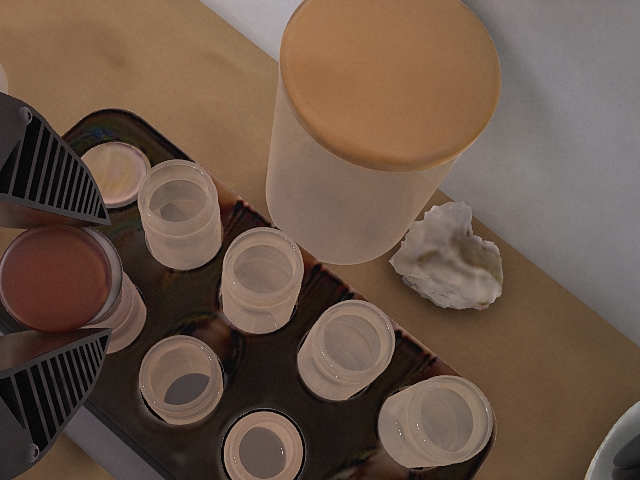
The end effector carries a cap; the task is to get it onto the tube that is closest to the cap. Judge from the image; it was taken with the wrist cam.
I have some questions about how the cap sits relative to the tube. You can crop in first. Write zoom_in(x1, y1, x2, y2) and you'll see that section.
zoom_in(0, 170, 230, 400)
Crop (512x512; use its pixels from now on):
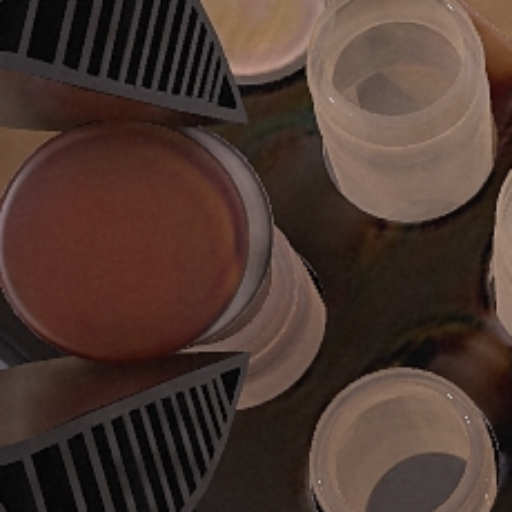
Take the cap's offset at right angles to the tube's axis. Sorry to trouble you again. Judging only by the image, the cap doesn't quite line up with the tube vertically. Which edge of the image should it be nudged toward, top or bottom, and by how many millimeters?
Top, 3.1 mm
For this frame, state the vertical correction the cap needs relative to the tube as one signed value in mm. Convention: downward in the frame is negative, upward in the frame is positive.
+3.1 mm
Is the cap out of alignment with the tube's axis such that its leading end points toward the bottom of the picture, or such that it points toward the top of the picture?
Up
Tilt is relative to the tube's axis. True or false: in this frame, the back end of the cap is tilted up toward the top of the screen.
False
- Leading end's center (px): (152, 235)
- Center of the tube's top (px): (198, 275)
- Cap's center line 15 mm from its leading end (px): (120, 241)
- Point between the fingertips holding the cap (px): (150, 240)
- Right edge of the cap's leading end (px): (274, 240)
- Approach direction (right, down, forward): [-0.13, 0.35, 0.93]
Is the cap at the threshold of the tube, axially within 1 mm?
No
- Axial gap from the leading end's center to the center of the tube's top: 30.1 mm
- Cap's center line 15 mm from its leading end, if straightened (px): (122, 198)
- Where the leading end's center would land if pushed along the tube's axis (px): (200, 295)
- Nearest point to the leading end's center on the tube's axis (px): (150, 213)
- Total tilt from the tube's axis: 20°
